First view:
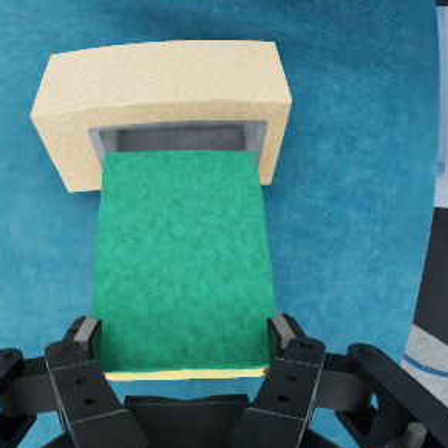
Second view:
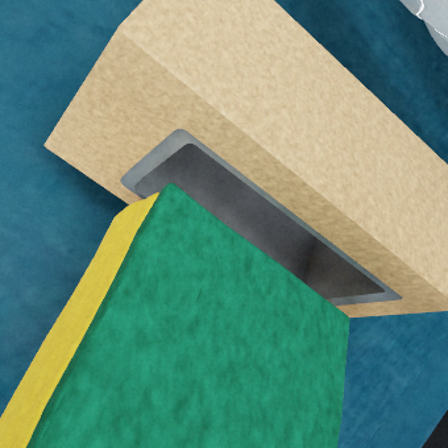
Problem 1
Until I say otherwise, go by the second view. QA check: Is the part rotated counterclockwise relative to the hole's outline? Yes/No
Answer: No
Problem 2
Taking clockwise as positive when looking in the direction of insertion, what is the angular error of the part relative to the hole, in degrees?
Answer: 3°
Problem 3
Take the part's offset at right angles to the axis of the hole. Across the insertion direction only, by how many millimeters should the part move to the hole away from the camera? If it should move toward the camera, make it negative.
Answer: -6 mm
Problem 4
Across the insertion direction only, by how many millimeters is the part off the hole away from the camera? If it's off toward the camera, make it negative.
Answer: +6 mm
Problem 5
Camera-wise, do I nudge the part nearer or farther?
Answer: nearer
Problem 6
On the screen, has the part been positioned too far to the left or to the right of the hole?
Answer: It has been positioned too far to the left.
